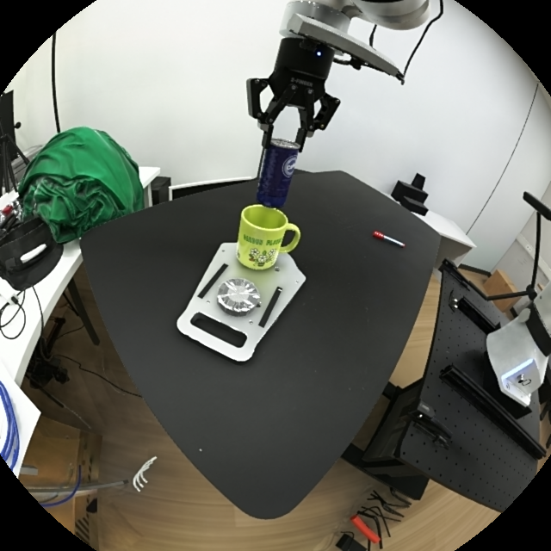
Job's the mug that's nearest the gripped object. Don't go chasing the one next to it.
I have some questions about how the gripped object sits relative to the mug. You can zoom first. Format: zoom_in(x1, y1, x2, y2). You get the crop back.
zoom_in(200, 90, 360, 250)
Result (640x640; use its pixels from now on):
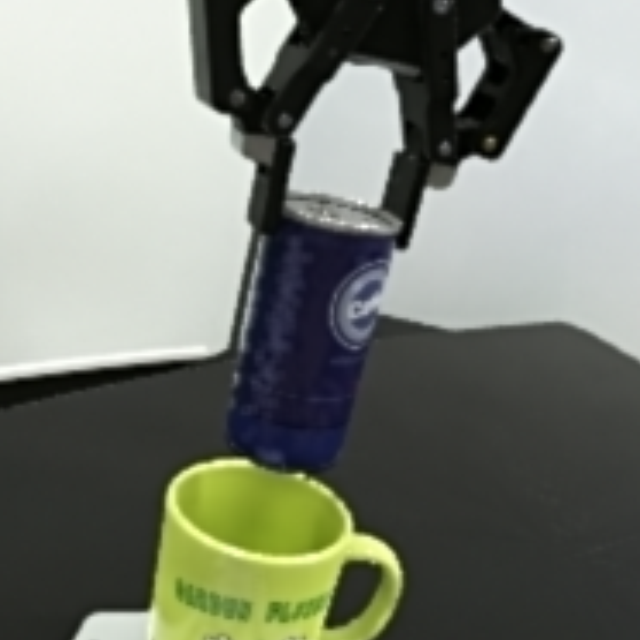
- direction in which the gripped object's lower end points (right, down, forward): [-0.20, 0.68, 0.70]
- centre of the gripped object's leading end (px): (282, 445)
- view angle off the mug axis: 60°
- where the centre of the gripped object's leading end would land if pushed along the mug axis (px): (266, 510)
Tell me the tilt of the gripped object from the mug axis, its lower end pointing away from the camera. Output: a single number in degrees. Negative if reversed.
1
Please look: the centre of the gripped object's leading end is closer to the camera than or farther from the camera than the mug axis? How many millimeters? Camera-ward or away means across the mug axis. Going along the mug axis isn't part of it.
Can't tell exactly from this view: somewhere between 11.0 mm closer and 2.0 mm farther. I'd look again from closer, or from another side.
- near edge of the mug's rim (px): (250, 552)
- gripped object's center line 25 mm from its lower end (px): (293, 394)
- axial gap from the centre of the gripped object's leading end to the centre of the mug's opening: 33.4 mm
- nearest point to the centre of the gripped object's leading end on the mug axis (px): (276, 441)
